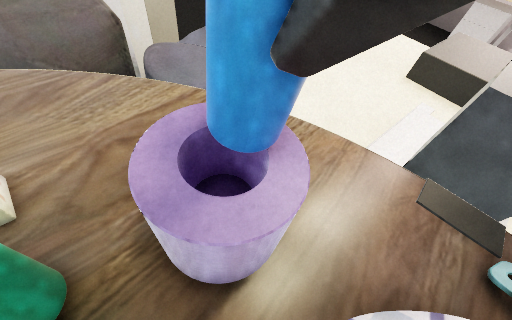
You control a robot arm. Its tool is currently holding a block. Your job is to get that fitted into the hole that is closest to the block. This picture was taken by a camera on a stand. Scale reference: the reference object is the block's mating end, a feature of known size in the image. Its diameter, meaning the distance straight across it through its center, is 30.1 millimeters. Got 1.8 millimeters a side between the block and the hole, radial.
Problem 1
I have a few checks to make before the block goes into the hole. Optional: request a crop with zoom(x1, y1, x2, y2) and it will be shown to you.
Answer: zoom(90, 0, 390, 300)
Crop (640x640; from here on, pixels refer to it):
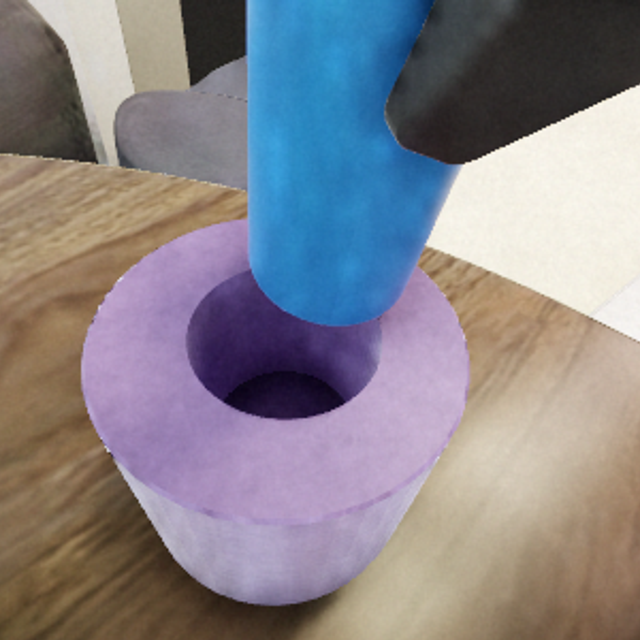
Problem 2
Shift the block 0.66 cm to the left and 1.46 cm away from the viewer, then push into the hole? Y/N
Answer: No. That move goes the wrong way. Swing the block's top 3.3 degrees to the left and 7.9 degrees away from the viewer, pivoting on its bottom. Move the block 0.66 cm to the left and 1.46 cm toward the viewer. Then guide it straight in.
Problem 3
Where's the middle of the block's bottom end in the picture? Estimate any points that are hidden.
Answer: (330, 260)
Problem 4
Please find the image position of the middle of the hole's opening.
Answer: (287, 332)
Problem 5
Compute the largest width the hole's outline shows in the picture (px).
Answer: 197 px
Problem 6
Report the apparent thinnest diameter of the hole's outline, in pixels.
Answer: 153 px
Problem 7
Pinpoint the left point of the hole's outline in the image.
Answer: (187, 324)
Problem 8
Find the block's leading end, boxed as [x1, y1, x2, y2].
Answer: [248, 201, 407, 328]
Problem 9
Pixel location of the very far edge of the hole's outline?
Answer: (294, 265)
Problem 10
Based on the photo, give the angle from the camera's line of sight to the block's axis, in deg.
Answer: 40.4 degrees
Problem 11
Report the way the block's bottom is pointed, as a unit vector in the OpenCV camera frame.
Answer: [-0.18, 0.50, 0.85]
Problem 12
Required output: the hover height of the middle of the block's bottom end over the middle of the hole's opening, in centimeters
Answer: 0.44 cm
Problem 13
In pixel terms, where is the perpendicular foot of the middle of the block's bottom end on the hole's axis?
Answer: (287, 316)
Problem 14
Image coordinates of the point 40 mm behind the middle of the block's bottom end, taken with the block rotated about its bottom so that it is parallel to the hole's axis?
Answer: (359, 12)
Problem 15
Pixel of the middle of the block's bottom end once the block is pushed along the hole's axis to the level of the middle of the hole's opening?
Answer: (328, 277)
